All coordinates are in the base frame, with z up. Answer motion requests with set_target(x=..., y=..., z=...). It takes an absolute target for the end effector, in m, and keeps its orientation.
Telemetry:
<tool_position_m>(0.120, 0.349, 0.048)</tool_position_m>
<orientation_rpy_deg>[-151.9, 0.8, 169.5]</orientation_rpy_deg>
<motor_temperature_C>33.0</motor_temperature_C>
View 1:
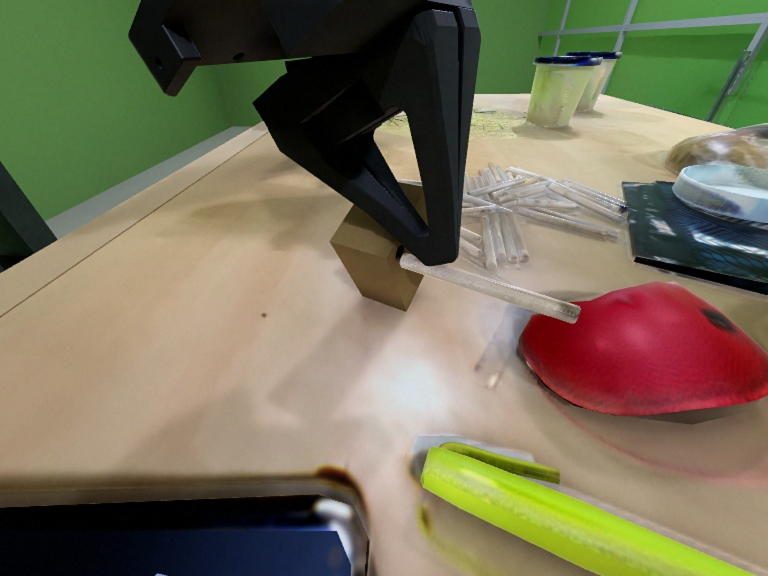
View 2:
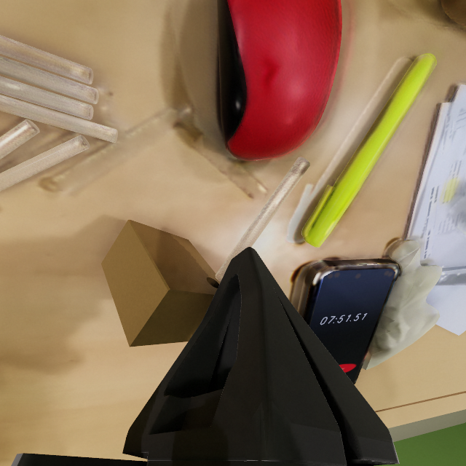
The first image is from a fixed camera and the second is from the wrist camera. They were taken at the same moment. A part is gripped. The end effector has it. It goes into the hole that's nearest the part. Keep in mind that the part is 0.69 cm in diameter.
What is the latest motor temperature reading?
33.0 C
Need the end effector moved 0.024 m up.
set_target(x=0.120, y=0.349, z=0.072)
